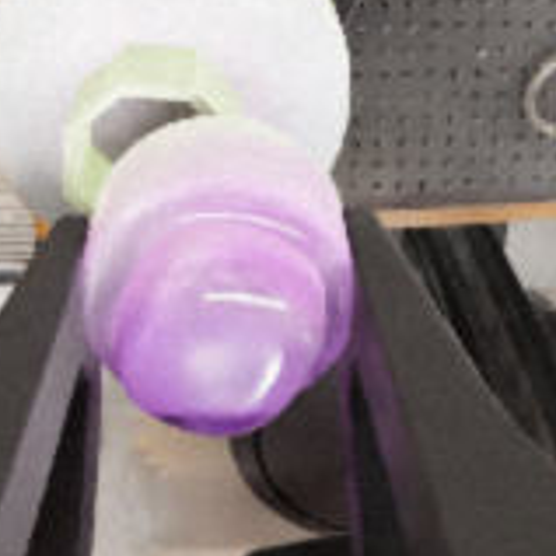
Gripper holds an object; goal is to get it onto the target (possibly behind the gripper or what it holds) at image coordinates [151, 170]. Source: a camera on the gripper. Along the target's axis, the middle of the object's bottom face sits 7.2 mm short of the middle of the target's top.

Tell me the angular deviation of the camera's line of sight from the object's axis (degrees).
29
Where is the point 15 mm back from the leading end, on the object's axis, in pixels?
(216, 298)
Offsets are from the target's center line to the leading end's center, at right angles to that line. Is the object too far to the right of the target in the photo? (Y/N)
Y
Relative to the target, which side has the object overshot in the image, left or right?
Right
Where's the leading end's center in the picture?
(218, 225)
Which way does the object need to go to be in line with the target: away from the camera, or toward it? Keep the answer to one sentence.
It needs to go toward the camera.
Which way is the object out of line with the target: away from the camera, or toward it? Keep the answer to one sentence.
It is out of line away from the camera.
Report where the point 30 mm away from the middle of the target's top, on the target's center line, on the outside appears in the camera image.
(132, 315)
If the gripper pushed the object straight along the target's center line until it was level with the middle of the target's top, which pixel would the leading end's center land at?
(218, 195)
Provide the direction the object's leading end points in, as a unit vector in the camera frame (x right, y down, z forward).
[0.06, -0.33, 0.94]
